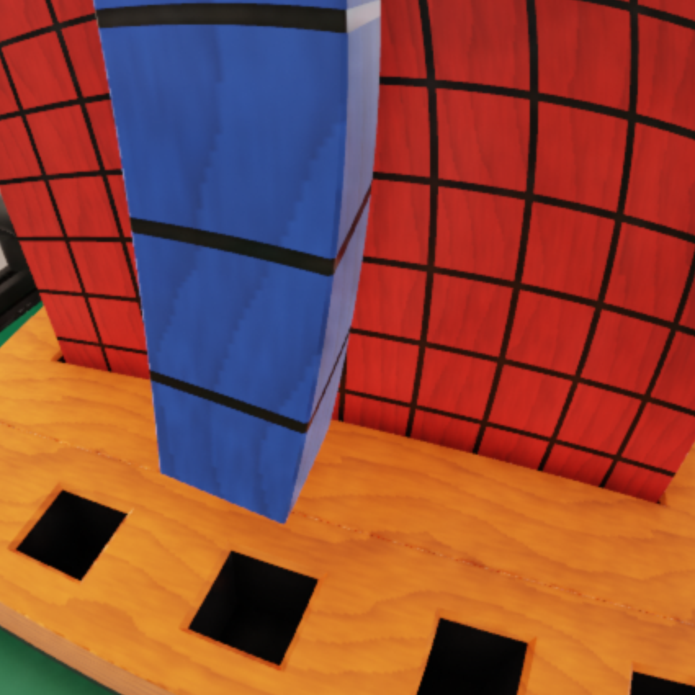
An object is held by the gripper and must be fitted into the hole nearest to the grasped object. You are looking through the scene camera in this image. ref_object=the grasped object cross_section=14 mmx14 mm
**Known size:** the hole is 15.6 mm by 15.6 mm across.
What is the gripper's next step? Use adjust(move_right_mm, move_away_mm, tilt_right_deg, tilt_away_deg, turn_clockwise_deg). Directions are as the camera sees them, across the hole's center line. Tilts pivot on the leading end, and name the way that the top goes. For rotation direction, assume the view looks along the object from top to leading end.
adjust(-0.4, -1.0, -7, 4, -1)
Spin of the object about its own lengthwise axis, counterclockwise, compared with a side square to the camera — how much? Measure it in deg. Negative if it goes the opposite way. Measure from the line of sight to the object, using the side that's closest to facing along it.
-19
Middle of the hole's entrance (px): (254, 601)
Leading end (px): (248, 450)
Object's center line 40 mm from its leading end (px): (255, 33)
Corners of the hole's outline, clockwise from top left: (229, 543), (322, 574), (281, 667), (182, 627)
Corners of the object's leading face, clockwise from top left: (216, 387), (329, 427), (284, 526), (158, 474)
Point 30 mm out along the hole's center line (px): (246, 476)
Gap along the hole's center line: 33.0 mm
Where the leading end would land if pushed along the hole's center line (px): (257, 595)
